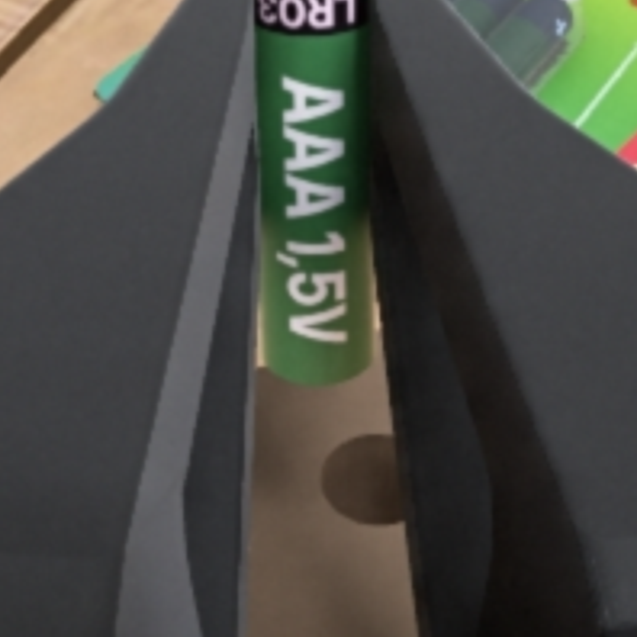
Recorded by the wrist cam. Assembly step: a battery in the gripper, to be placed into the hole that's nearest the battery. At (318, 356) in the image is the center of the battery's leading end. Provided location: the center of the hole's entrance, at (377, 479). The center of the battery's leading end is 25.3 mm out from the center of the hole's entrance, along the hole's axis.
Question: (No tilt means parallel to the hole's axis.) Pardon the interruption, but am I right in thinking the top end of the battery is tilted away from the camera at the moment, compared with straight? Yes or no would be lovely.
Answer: Yes
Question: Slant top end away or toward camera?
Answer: toward
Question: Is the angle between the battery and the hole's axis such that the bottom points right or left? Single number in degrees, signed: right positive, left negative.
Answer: 2.1
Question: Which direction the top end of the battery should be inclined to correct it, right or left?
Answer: It should be inclined to the right.
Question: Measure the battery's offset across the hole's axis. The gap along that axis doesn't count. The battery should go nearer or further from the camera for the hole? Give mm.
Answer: Further, 2.5 mm.
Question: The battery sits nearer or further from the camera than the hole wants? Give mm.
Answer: Nearer, 2.5 mm.
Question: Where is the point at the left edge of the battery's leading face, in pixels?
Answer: (261, 355)
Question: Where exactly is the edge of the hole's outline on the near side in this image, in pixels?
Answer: (376, 526)
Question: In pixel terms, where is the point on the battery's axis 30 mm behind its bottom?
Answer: (311, 59)
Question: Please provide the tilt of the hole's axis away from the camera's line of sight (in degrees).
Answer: 32.0°
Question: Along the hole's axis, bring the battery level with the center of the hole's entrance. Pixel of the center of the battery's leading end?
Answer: (317, 496)
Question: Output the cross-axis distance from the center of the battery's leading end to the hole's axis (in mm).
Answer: 6.6 mm
